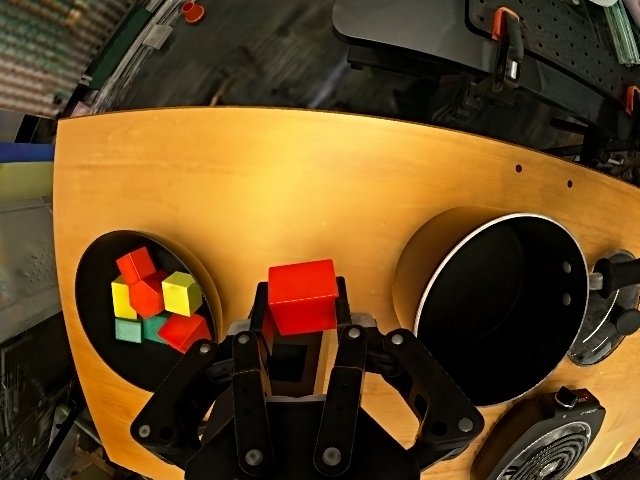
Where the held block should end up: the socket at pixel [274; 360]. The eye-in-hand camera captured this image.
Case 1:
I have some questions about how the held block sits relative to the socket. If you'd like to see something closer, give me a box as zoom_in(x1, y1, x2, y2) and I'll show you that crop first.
zoom_in(170, 220, 430, 480)
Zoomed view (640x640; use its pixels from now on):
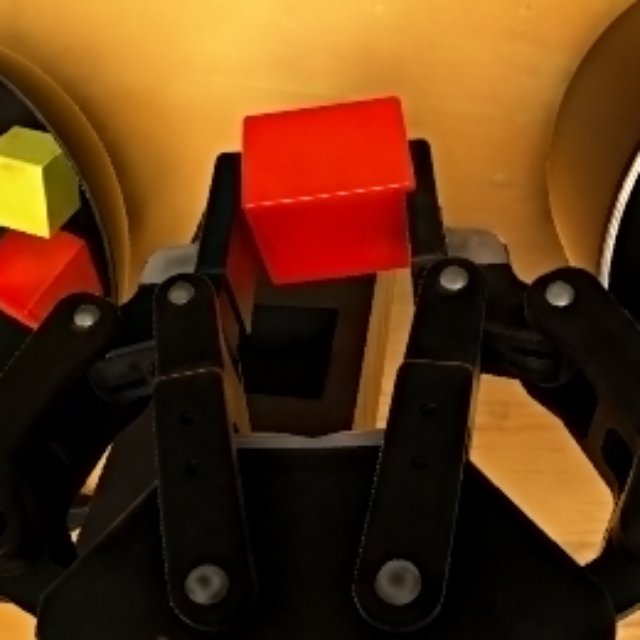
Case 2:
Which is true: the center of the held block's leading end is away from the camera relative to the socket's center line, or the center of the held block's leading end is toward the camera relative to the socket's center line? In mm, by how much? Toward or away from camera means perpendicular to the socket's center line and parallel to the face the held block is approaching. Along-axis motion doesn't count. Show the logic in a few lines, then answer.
Leading end at [342, 234], socket at [256, 346]
Gap along the axis ≈ 30.8 mm
Pushed straight in, it lands at [356, 311]
Its miss has a component of 11.2 px away from the camera
Scale that way ≈ 2.8 px/mm
Offset = 11.2 / 2.8 = 4.0 mm
Answer: Away, 4.0 mm
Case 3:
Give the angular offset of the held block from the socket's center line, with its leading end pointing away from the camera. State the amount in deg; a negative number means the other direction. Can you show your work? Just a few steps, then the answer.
If it were straight, the held block would be seen about 45° from end-on
It's seen about 32° from end-on
Its back end leans 45 - 32 = 13° toward the camera, so its leading end points away from the camera
Answer: +13
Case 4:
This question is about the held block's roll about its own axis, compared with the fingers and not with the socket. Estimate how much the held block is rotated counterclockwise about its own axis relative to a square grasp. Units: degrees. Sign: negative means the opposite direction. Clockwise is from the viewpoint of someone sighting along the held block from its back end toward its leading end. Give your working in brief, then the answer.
Across its leading end, its midline runs from [271, 242] to [414, 224]
Square in the fingers, that would run from [271, 238] to [414, 228]
So it's rolled about 4° counterclockwise
Answer: +4
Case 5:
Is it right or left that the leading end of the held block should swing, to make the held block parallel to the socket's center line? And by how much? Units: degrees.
Left, 3 degrees
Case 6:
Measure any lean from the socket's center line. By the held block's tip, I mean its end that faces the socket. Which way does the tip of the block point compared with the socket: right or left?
Right
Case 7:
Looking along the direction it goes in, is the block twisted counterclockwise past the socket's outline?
Yes.
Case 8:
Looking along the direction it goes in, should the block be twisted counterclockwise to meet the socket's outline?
No.
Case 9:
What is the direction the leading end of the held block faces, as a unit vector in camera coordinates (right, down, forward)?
[0.09, 0.71, 0.70]
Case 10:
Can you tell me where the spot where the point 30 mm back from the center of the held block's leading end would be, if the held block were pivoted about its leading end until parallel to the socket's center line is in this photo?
[326, 140]
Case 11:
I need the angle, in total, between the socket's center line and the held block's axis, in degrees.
13 degrees
